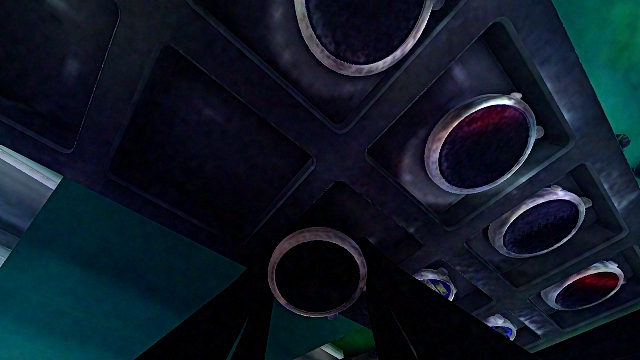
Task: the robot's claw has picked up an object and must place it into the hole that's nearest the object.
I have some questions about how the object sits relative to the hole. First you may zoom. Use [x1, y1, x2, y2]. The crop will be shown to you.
[160, 30, 490, 360]
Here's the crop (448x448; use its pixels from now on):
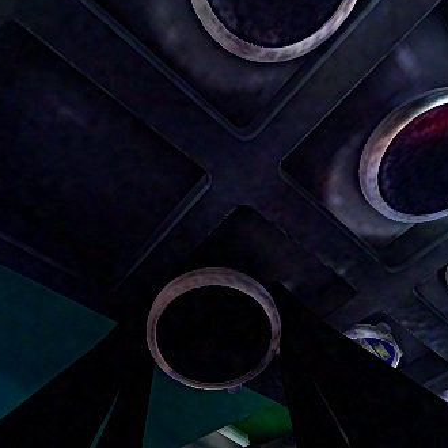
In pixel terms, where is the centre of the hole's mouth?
(250, 301)
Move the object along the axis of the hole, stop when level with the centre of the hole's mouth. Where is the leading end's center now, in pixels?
(213, 301)
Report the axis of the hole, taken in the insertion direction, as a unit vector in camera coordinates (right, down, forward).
[-0.03, -0.45, 0.89]
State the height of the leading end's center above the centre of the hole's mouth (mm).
9.6
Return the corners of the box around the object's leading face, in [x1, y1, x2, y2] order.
[151, 265, 275, 372]
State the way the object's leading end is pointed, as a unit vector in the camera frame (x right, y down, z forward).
[-0.02, -0.25, 0.97]
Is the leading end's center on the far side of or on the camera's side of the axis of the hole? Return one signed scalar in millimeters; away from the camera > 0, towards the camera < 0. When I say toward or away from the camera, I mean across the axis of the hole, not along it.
-2.2
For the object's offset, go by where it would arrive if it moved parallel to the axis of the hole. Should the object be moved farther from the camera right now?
Yes
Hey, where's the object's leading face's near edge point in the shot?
(206, 265)
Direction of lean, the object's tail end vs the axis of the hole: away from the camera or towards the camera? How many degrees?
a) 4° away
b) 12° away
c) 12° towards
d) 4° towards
c
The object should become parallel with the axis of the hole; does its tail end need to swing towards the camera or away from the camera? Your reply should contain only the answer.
away
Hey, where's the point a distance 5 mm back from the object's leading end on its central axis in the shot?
(213, 331)
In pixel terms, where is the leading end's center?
(213, 321)
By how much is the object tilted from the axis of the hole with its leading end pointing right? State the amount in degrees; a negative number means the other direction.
-1
